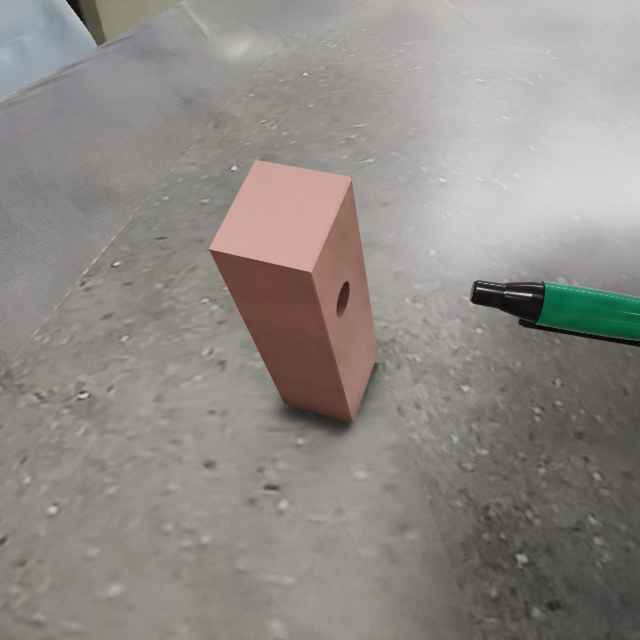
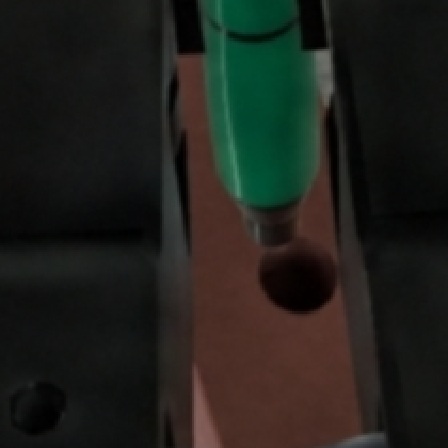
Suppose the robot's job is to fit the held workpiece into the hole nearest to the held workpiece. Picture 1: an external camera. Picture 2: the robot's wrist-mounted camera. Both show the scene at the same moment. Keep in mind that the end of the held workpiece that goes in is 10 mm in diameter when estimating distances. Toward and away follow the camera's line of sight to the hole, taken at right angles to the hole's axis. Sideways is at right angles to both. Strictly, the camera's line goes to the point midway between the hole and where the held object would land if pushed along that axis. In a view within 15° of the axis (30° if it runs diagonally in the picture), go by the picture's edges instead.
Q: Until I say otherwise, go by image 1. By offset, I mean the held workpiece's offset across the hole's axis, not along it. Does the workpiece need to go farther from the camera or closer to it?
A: Closer to the camera, by 3 mm.

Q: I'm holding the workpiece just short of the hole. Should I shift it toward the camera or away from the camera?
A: I should shift it toward the camera.

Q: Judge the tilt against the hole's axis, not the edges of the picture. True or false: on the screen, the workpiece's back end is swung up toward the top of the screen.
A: True

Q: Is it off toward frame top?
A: Yes

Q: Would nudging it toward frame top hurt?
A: Yes

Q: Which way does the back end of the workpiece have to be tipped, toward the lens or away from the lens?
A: Toward the lens

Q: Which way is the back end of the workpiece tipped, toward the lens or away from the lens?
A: Away from the lens
